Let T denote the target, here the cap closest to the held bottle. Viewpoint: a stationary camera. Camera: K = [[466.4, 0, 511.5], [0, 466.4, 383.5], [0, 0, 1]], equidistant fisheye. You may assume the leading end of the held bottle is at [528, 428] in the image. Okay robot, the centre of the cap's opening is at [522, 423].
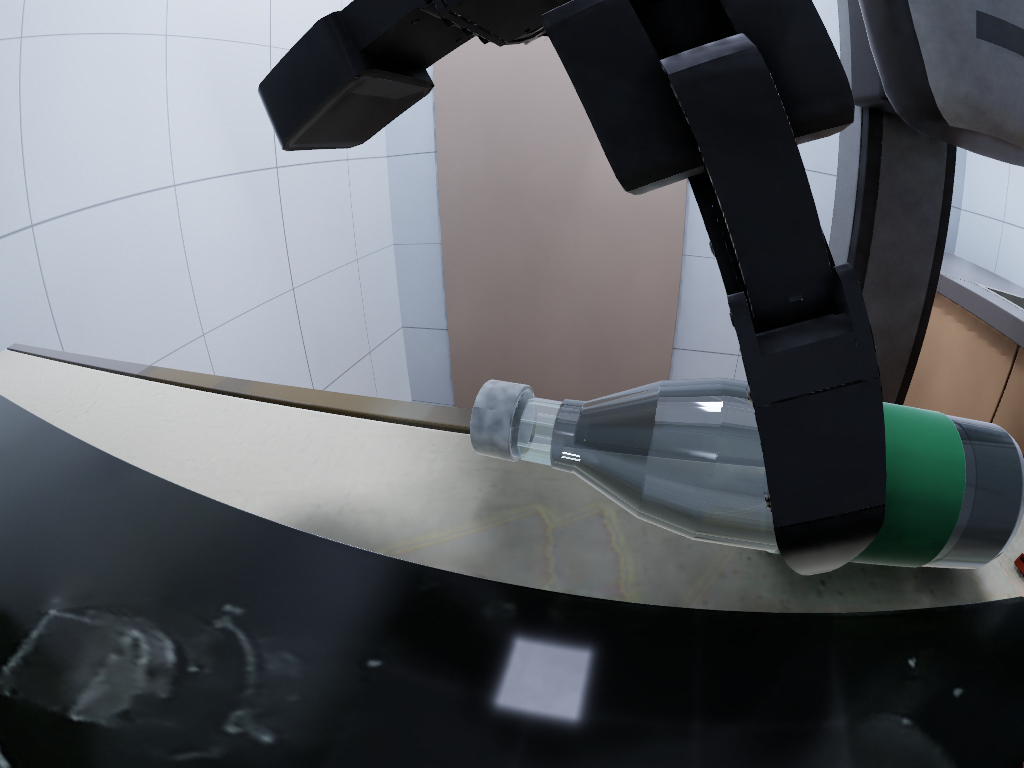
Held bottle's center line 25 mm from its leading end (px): [595, 440]
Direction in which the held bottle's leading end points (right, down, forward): [-0.93, -0.14, 0.33]
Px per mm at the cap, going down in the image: 2.7
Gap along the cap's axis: 2.8 mm
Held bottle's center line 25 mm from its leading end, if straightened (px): [595, 440]
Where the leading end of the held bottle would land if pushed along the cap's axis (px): [521, 426]
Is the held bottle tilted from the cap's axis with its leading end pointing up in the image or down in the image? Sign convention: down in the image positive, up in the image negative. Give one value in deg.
0
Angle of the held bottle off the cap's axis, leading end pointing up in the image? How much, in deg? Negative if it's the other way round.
0
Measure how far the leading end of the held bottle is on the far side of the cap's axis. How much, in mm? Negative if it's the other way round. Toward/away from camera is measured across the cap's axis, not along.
-1.5
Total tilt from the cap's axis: 0 deg
